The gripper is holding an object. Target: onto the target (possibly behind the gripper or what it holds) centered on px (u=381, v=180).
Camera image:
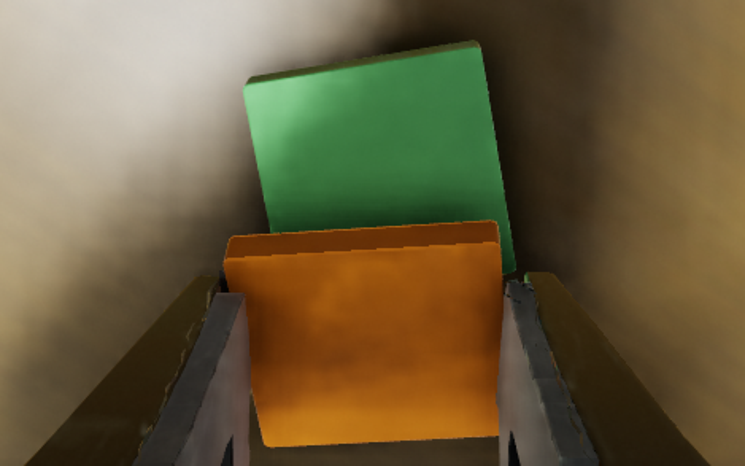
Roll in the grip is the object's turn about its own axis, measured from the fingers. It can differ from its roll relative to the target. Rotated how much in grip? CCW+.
+6°
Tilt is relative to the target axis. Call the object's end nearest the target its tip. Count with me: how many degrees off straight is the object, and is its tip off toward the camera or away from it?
18 degrees, toward the camera.
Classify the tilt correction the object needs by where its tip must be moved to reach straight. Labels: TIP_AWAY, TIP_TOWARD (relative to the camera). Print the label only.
TIP_AWAY
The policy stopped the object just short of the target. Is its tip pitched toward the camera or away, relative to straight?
Its tip is pitched toward the camera.
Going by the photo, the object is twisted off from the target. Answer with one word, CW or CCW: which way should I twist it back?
CCW
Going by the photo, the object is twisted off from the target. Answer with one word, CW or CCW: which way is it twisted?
CW
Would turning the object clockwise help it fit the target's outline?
No.
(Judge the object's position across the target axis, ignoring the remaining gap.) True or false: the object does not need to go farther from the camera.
True
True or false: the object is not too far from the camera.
False
